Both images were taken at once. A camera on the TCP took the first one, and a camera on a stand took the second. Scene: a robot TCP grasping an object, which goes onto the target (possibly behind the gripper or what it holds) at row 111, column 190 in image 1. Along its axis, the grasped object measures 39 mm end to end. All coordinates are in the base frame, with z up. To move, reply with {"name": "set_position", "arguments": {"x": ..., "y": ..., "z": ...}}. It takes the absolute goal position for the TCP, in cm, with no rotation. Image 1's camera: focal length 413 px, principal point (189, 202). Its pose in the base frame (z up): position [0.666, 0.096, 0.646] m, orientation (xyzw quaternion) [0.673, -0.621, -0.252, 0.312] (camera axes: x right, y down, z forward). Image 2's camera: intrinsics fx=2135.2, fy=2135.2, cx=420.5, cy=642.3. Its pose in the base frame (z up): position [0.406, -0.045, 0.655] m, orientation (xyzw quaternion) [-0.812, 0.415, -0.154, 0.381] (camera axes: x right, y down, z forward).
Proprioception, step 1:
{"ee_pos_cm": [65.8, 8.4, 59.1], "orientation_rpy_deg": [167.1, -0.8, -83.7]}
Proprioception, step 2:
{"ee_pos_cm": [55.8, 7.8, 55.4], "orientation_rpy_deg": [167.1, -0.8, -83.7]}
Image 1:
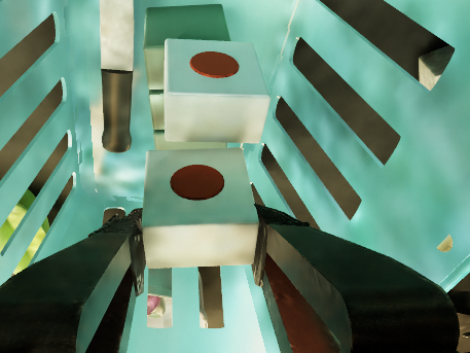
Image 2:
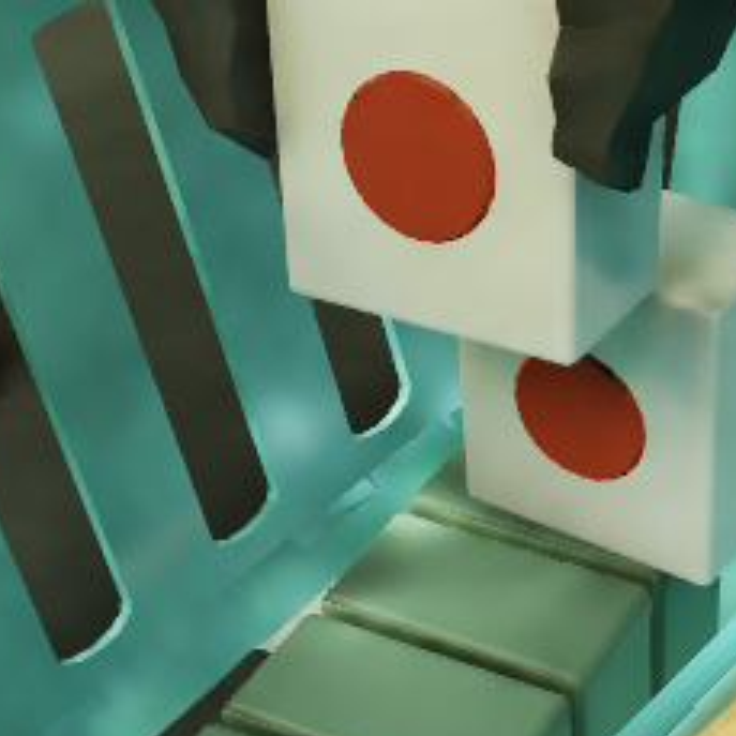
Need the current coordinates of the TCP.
[55.8, 7.8, 55.4]
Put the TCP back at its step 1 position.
{"name": "set_position", "arguments": {"x": 65.8, "y": 8.4, "z": 59.1}}
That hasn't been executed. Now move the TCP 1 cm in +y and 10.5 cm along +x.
{"name": "set_position", "arguments": {"x": 66.3, "y": 8.8, "z": 55.4}}
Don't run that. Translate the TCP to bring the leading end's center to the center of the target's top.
{"name": "set_position", "arguments": {"x": 55.6, "y": 7.7, "z": 51.3}}
